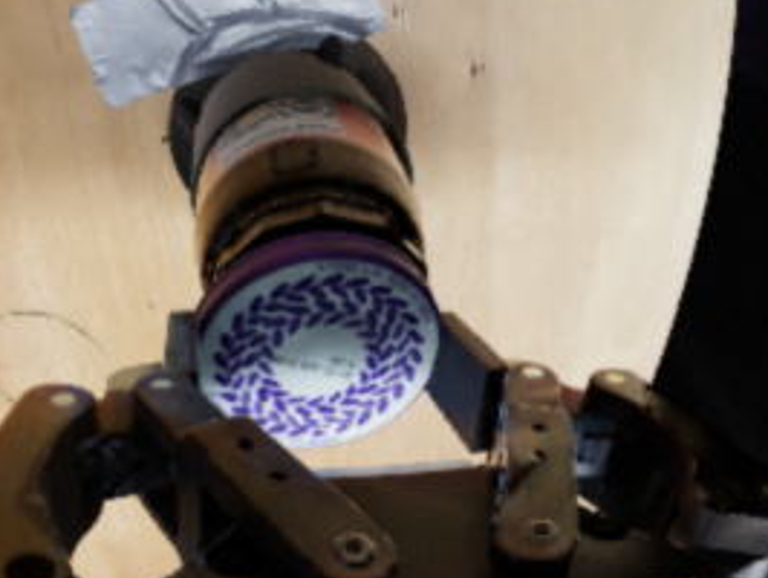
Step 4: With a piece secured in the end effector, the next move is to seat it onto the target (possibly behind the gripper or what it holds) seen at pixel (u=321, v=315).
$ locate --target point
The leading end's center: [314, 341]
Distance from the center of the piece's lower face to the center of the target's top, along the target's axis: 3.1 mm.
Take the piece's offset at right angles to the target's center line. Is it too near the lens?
No
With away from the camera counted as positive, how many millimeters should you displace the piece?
-5.9 mm
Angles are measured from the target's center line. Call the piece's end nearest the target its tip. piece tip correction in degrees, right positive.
4
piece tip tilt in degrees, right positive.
-4
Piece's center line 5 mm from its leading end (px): [317, 354]
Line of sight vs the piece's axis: 40°
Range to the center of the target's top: 16.7 cm
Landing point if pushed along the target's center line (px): [313, 334]
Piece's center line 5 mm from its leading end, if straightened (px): [316, 354]
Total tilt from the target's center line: 4°
